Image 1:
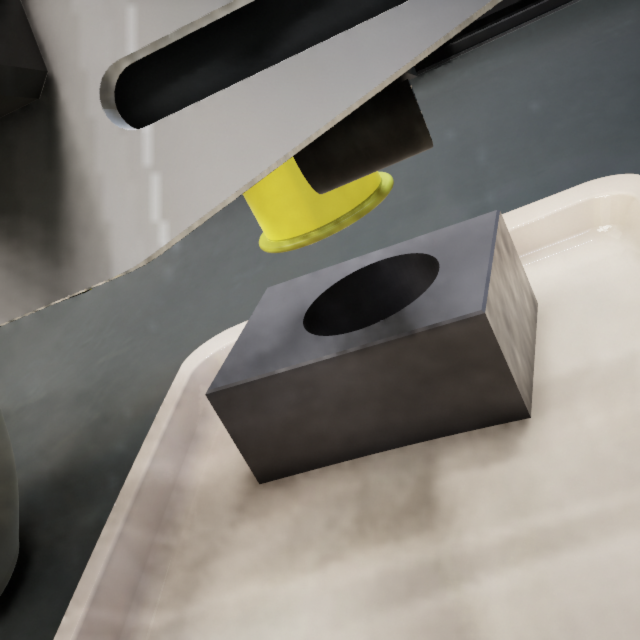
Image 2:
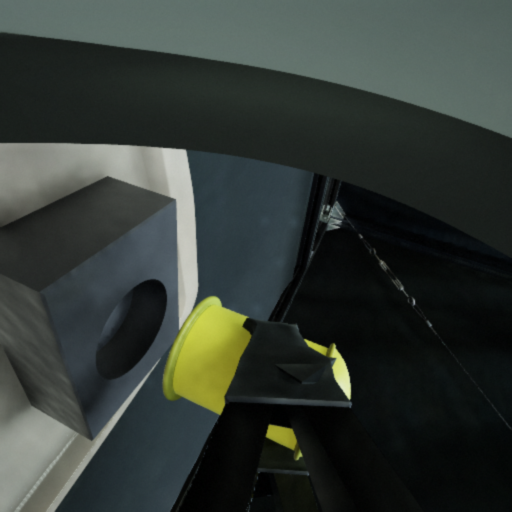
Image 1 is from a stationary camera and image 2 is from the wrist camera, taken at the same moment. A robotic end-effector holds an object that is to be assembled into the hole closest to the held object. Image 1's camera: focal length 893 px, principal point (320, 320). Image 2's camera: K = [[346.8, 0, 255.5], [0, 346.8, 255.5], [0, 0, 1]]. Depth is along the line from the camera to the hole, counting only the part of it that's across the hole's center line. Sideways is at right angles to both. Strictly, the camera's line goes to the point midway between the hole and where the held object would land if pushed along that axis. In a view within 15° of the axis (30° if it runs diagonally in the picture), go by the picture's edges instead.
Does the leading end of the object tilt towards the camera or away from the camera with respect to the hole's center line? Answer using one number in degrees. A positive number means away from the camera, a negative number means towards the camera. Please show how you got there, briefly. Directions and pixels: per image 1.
Leading end at (327, 214)
10 mm back along its center line: (307, 176)
If it were straight, that would be at (308, 176)
The difference has a component of 0.2 px away from the camera
At about 1.05 px/mm, that's 0.2 / 1.05 = 0.2 mm
Its back end leans asin(0.2 / 10) = 1° that way, so its leading end points towards the camera
=> -1

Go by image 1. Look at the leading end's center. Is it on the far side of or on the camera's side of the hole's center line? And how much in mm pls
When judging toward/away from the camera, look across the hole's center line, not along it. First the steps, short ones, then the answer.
Image 1: leading end at (327, 214), hole at (369, 292)
Image 2: leading end at (193, 345), hole at (135, 328)
Let g be the gap along the axis, d the offset away from image 1's camera, and s the offset to the right in image 1
s ≈ -1.0 mm
In image 1 it looks 20.5 mm out along the axis: 0.93 g + 0.37 d = 20.5
In image 2 it looks -2.6 mm across the axis (down is positive): -0.98 d + 0.18 s = -2.6
Solving: g = 21.1 mm, d = 2.5 mm
=> far side, 2.5 mm
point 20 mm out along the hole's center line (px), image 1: (334, 219)
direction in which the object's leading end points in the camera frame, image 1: [0.45, 0.82, 0.36]
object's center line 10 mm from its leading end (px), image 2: (221, 357)
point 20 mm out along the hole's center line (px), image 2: (187, 352)
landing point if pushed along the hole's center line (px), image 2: (139, 321)
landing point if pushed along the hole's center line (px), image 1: (364, 291)
